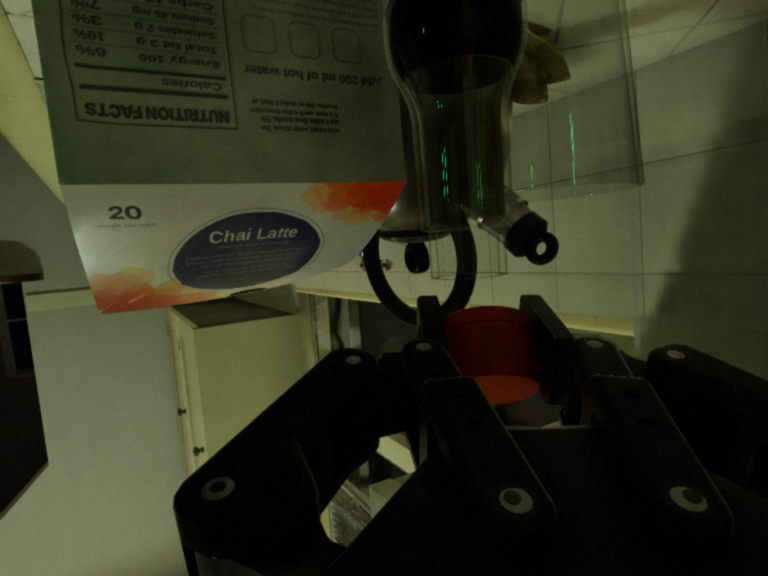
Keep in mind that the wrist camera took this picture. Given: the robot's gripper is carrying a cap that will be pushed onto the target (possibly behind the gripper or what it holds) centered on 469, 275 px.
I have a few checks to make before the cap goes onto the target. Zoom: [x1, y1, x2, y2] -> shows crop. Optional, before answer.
[390, 250, 560, 420]
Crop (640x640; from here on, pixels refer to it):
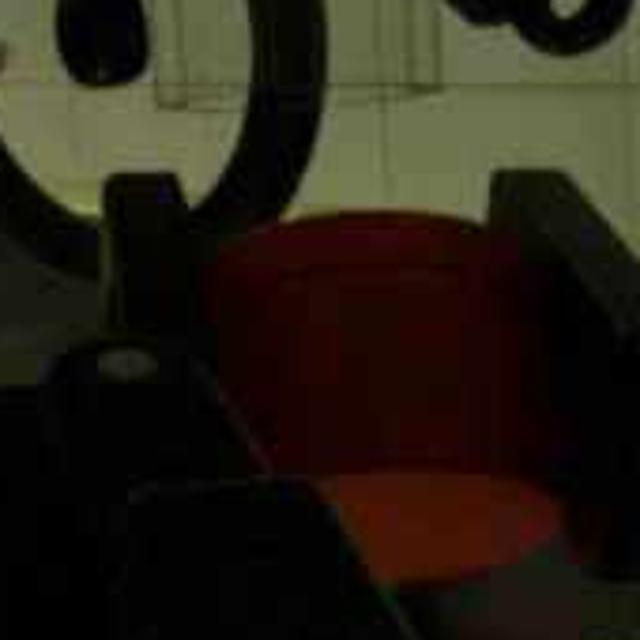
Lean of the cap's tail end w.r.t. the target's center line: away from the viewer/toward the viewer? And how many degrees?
35 degrees toward
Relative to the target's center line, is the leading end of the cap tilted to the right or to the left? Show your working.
Leading end at (349, 289)
20 mm back along its center line: (375, 503)
If it were straight, that would be at (362, 506)
The difference has a component of 11.6 px to the right
At about 11.66 px/mm, that's 11.6 / 11.66 = 1.0 mm
Its tail end leans asin(1.0 / 20) = 3° that way, so its leading end points to the left
So: Left
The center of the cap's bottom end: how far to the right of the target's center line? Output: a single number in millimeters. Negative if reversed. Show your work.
Leading end at (349, 289), target at (297, 97)
Gap along the axis ≈ 17.3 mm
Pushed straight on, it lands at (337, 98)
Its miss has a component of 40.0 px to the right
Scale that way ≈ 11.24 px/mm
Offset = 40.0 / 11.24 = 3.6 mm
So: 3.6
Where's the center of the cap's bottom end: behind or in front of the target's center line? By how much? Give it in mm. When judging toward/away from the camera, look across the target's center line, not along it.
Hard to tell from this view: probably between 20.0 mm in front and 1.0 mm in front. A closer look or another angle would help.
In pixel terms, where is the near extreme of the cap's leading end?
(339, 208)
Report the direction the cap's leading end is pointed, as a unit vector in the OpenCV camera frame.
[-0.01, -0.86, 0.51]
